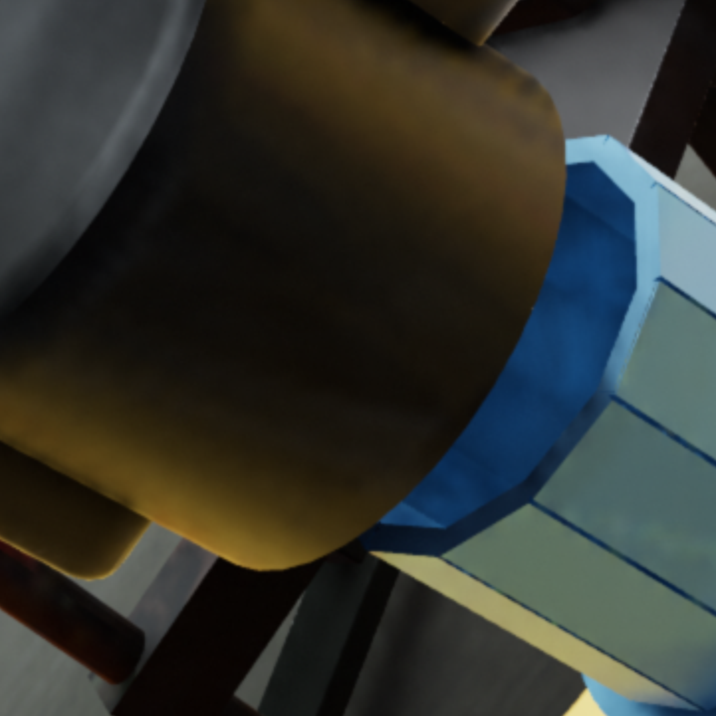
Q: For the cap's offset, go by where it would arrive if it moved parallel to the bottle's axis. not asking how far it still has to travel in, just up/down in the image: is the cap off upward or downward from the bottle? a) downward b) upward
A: a

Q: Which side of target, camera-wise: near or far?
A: Far.

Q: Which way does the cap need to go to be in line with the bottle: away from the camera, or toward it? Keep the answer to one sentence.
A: It needs to go toward the camera.

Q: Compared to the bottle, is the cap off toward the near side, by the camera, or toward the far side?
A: Toward the far side, 2.2 mm.
